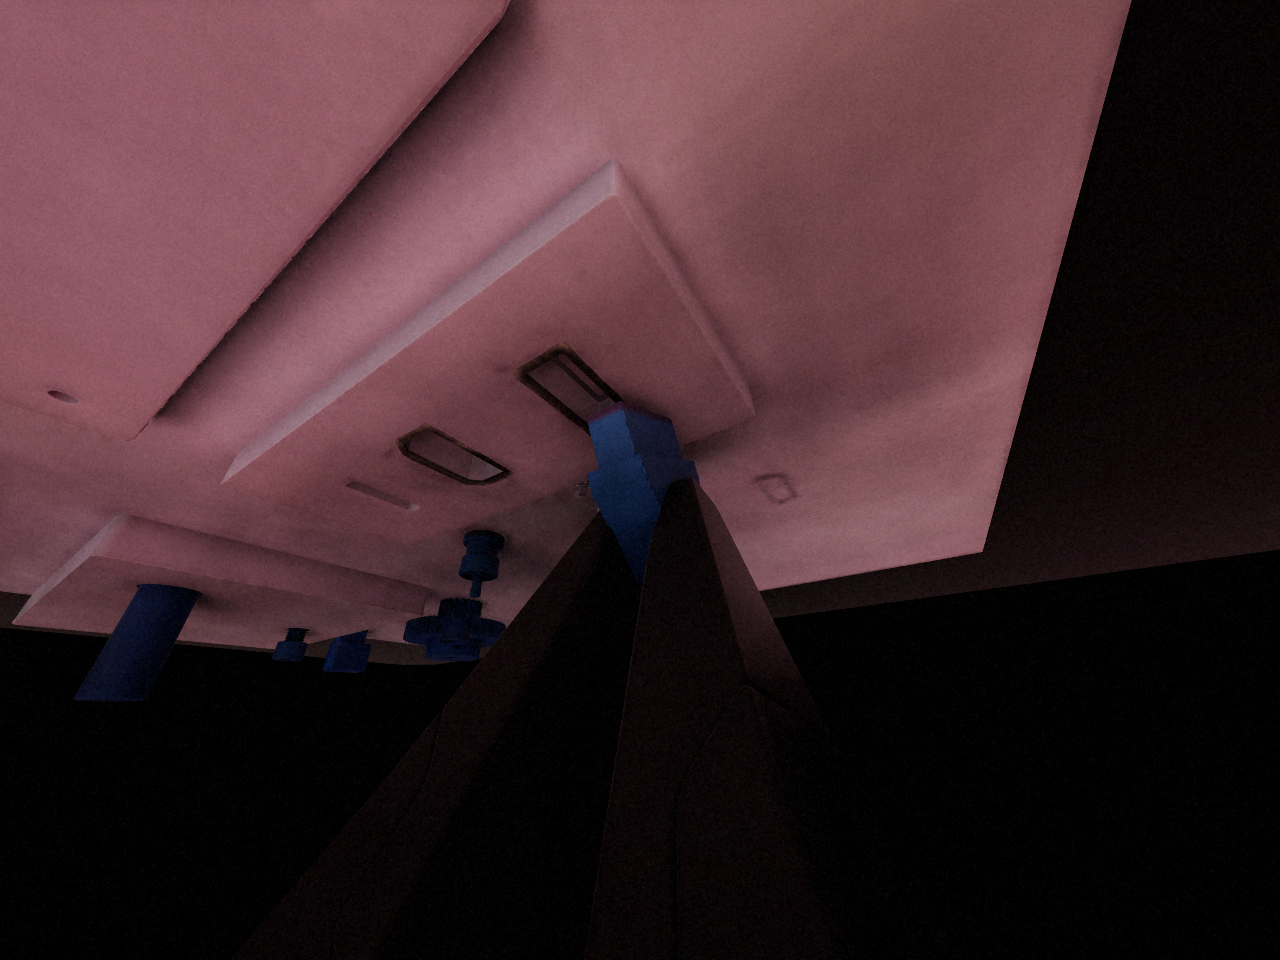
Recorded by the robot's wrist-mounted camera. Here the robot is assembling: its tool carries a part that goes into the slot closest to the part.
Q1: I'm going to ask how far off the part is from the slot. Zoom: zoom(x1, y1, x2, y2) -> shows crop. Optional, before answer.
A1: zoom(480, 240, 800, 560)
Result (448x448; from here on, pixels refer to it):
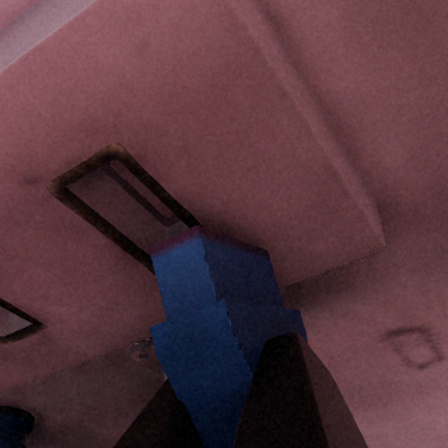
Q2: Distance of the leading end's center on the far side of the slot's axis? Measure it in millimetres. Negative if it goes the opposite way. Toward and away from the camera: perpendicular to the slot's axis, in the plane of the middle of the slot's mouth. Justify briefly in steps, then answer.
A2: Leading end at x=213, y=249, slot at x=143, y=222
Gap along the axis ≈ 7.6 mm
Pushed straight in, it lands at x=212, y=202
Its miss has a component of 21.8 px toward the camera
Scale that way ≈ 5.32 px/mm
Offset = 21.8 / 5.32 = 4.1 mm
Final answer: -4.1
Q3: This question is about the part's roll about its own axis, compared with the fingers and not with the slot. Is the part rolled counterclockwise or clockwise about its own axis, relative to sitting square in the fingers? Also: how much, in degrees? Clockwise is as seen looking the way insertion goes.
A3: counterclockwise, 1 degree
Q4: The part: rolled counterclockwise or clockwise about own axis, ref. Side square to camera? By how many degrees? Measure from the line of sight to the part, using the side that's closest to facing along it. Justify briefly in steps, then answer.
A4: Across its leading end, its midline runs from x=191, y=258 to x=236, y=239
Square to the camera, that would run from x=187, y=256 to x=239, y=242
So it's rolled about 26° counterclockwise
Final answer: counterclockwise, 26 degrees
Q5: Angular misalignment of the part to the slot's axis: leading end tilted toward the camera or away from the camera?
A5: toward
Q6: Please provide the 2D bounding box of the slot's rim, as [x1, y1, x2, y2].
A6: [61, 157, 214, 272]
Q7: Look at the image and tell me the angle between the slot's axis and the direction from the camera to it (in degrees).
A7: 48 degrees
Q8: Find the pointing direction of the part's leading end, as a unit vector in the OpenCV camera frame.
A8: [-0.26, -0.95, 0.15]
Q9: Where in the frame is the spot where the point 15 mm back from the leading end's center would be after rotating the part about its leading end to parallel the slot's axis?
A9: x=217, y=358
